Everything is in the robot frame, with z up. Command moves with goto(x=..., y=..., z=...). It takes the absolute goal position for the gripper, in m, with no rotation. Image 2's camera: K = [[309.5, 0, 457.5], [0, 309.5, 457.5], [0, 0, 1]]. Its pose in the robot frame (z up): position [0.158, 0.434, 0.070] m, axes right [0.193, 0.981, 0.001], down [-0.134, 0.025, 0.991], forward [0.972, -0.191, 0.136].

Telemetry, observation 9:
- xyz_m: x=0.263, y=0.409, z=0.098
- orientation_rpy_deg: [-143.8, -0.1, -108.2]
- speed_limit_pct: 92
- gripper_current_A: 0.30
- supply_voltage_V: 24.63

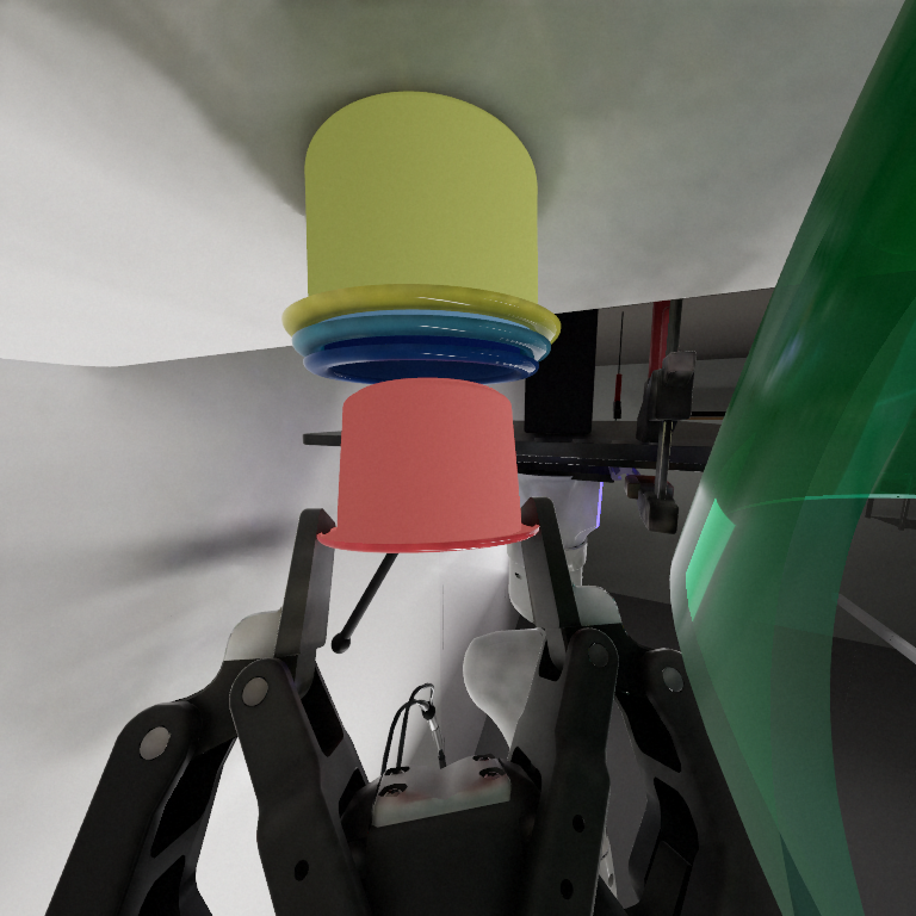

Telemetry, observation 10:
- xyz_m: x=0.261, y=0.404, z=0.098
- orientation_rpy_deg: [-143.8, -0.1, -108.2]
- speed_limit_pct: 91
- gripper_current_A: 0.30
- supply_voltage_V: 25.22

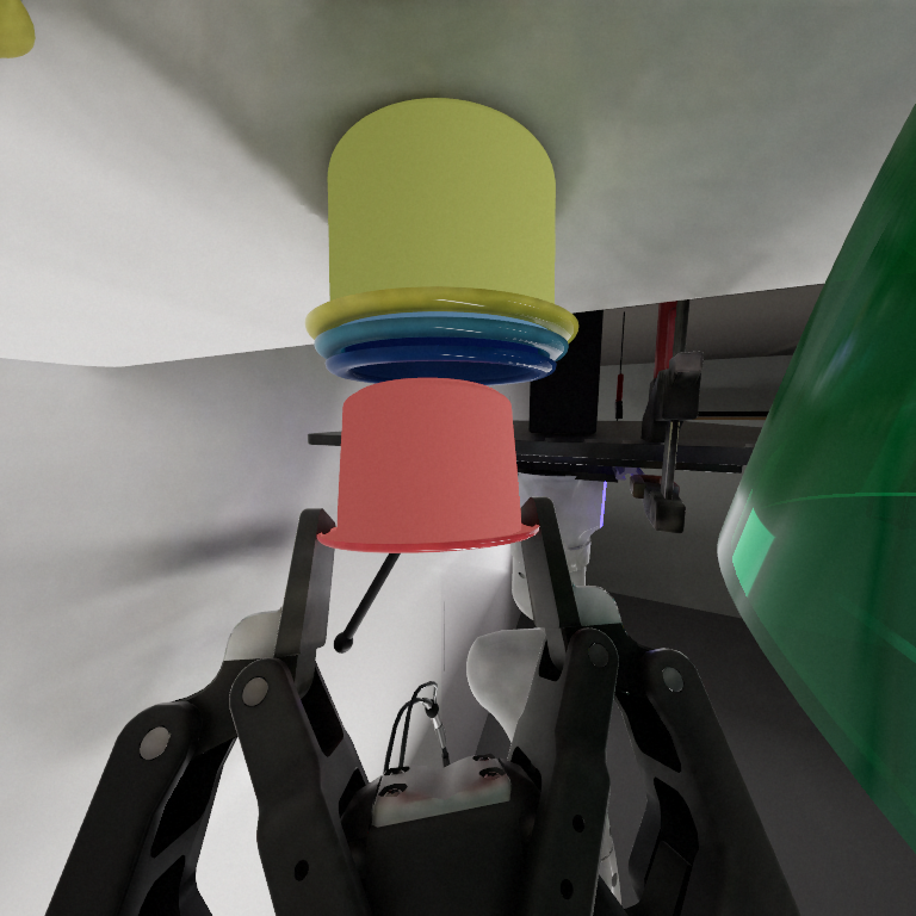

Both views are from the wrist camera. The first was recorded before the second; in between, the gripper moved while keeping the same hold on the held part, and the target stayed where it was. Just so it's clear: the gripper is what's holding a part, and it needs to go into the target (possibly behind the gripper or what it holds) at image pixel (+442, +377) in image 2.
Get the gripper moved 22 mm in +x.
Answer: goto(x=0.283, y=0.404, z=0.098)

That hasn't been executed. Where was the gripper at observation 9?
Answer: x=0.263, y=0.409, z=0.098

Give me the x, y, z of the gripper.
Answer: x=0.261, y=0.404, z=0.098
